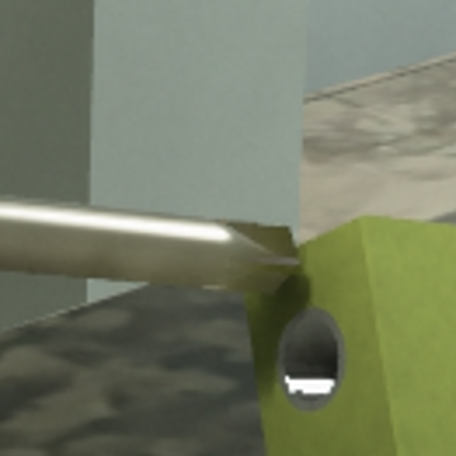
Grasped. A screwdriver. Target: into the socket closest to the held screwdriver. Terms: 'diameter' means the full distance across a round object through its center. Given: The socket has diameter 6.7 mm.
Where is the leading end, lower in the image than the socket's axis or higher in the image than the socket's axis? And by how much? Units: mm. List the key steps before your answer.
Leading end at (291, 261), socket at (311, 359)
Gap along the axis ≈ 0.8 mm
Pushed straight in, it lands at (298, 261)
Its miss has a component of 96.6 px toward the top of the picture
Scale that way ≈ 12.38 px/mm
Offset = 96.6 / 12.38 = 7.8 mm
Final answer: Higher, 7.8 mm
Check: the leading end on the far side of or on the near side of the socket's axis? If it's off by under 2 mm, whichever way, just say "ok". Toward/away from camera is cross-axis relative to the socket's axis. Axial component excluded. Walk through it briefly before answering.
Leading end at (291, 261), socket at (311, 359)
Gap along the axis ≈ 0.8 mm
Pushed straight in, it lands at (298, 261)
Its miss has a component of 20.7 px to the far side
Scale that way ≈ 8.15 px/mm
Offset = 20.7 / 8.15 = 2.5 mm
Final answer: Far side
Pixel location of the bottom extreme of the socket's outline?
(307, 401)
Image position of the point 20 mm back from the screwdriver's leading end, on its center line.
(100, 242)
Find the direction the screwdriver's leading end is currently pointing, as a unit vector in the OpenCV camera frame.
[0.74, 0.15, 0.66]
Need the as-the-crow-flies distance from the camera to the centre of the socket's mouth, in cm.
25.9 cm
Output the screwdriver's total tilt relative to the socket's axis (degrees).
1°
